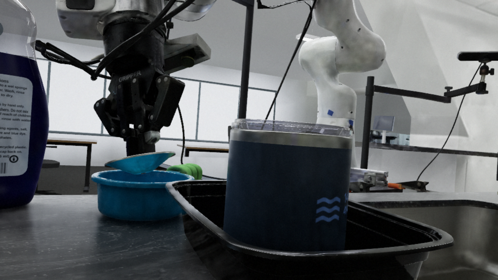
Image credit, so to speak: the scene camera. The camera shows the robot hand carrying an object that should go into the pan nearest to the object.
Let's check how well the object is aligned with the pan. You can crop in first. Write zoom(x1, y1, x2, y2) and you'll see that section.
zoom(60, 100, 220, 260)
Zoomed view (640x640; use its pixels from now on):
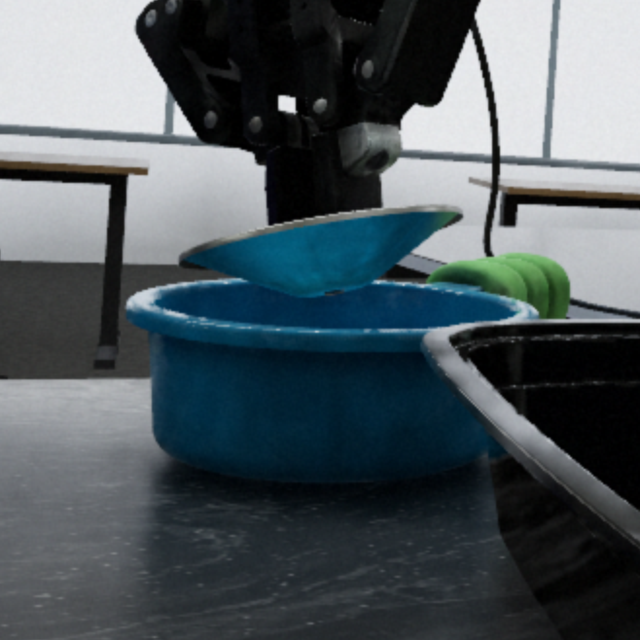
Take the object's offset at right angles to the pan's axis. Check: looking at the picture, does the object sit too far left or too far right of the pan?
Too far left
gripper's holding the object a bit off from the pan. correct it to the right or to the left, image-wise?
to the right
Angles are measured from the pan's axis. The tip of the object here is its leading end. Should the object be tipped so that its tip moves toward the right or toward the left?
Its tip should move toward the left.
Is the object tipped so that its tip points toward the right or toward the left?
Its tip points toward the right.
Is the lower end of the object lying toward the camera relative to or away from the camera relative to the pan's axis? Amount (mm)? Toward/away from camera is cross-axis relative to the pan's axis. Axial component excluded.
Hard to tell from this view: somewhere between 10.0 mm toward and 8.0 mm away. A closer look or another angle would help.
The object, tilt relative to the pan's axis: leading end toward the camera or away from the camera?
Toward
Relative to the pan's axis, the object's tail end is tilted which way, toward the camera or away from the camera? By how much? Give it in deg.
Away, 12.1°
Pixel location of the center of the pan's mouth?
x=342, y=301
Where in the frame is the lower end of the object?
x=335, y=293
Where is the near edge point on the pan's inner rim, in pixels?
x=341, y=328
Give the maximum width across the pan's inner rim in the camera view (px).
364 px
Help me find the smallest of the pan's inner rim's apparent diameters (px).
48 px
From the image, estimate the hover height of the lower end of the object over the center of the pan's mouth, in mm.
2.8 mm
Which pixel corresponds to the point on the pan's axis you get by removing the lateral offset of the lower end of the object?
x=343, y=292
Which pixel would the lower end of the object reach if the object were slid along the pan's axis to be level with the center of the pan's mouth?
x=334, y=303
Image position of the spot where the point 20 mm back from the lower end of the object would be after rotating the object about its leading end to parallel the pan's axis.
x=339, y=228
